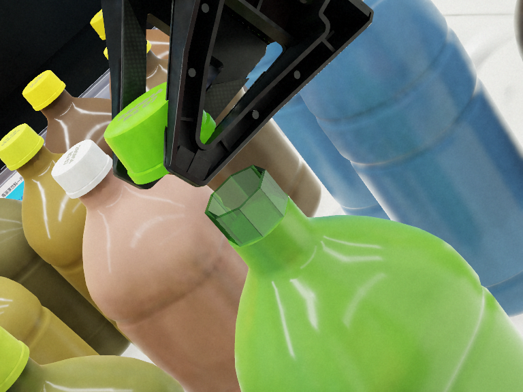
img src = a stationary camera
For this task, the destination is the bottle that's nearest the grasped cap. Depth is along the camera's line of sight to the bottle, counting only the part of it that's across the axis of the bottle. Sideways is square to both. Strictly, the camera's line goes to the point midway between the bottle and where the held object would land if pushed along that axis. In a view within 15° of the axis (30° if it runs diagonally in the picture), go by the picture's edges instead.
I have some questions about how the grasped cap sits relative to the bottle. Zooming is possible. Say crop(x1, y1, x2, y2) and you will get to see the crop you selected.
crop(80, 50, 290, 260)
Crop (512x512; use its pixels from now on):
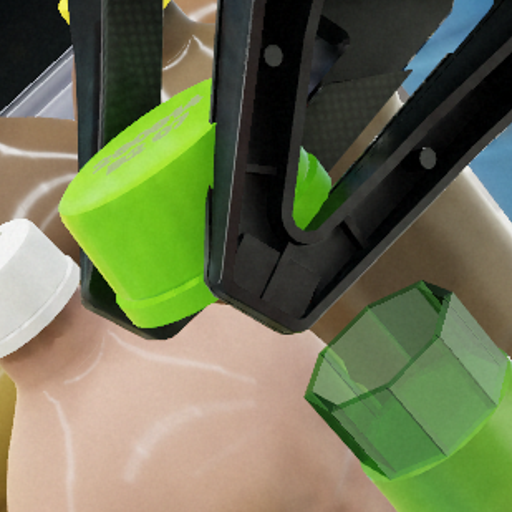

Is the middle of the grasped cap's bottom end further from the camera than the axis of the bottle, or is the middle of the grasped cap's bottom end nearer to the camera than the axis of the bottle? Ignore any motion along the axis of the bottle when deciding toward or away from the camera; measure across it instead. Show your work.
Lower end at (230, 247), bottle at (377, 345)
Gap along the axis ≈ 26.6 mm
Pushed straight on, it lands at (348, 384)
Its miss has a component of 11.1 px nearer to the camera
Scale that way ≈ 3.07 px/mm
Offset = 11.1 / 3.07 = 3.6 mm
Answer: Nearer

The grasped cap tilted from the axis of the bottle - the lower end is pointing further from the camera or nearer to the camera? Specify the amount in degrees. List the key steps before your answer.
If it were straight, the grasped cap would be seen about 70° from end-on
It's seen about 74° from end-on
Its tail end leans 74 - 70 = 4° further from the camera, so its lower end points nearer to the camera
Answer: 4° nearer

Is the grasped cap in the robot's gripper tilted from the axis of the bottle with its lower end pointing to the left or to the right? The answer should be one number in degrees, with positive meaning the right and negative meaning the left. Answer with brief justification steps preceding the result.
Lower end at (230, 247)
10 mm back along its center line: (185, 189)
If it were straight, that would be at (182, 193)
The difference has a component of 5.0 px to the right
At about 7.66 px/mm, that's 5.0 / 7.66 = 0.7 mm
Its tail end leans asin(0.7 / 10) = 4° that way, so its lower end points to the left
Answer: -4

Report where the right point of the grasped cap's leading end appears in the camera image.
(327, 174)

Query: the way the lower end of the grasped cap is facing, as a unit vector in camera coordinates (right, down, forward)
[0.54, 0.75, 0.38]

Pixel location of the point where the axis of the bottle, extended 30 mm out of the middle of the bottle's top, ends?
(246, 190)

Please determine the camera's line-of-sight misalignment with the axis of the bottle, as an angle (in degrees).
65

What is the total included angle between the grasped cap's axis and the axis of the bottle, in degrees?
6
